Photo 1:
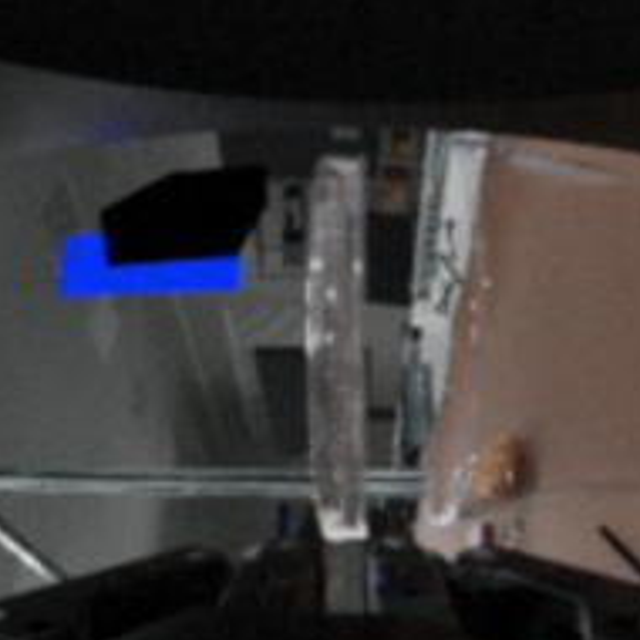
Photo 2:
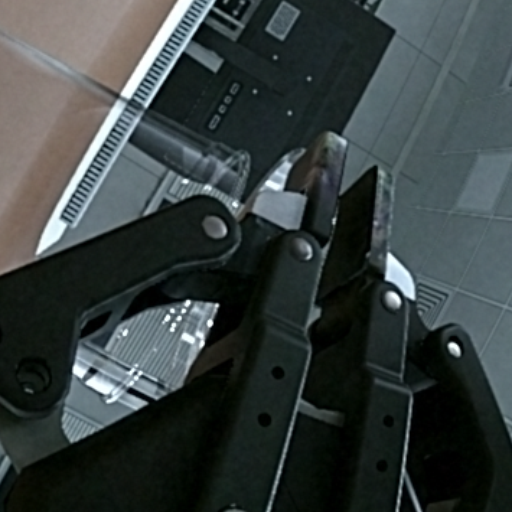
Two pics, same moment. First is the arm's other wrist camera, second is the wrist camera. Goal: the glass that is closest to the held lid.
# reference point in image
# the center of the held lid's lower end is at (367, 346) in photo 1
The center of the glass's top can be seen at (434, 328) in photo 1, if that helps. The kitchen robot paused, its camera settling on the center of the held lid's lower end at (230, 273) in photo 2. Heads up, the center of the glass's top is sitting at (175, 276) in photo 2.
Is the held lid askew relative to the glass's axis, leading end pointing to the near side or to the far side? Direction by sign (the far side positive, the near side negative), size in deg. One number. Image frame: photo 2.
1
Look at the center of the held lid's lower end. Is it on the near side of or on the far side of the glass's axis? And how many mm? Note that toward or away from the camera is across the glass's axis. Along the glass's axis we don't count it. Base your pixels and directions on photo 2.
1.0 mm to the far side
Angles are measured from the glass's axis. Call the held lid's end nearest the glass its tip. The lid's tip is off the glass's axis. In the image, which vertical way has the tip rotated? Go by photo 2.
Down
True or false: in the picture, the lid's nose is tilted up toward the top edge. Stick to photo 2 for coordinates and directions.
False
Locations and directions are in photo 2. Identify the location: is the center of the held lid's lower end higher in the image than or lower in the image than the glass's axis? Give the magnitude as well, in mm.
10.2 mm higher
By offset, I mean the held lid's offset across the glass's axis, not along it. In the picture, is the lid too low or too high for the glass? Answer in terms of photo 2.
It's too high in the picture.
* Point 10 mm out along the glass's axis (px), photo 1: (394, 327)
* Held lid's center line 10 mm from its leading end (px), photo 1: (329, 346)
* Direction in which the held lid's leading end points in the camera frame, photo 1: [1.00, -0.02, 0.04]
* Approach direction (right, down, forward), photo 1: [1.00, 0.01, 0.06]
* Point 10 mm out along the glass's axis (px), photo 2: (200, 290)
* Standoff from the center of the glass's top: 16.4 mm
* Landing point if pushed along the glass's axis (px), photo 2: (189, 250)
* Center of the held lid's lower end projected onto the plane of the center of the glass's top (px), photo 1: (429, 347)
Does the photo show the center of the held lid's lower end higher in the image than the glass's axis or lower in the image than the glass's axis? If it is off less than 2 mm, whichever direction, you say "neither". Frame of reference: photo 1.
Lower
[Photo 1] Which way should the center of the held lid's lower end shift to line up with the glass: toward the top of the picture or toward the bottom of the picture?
Up
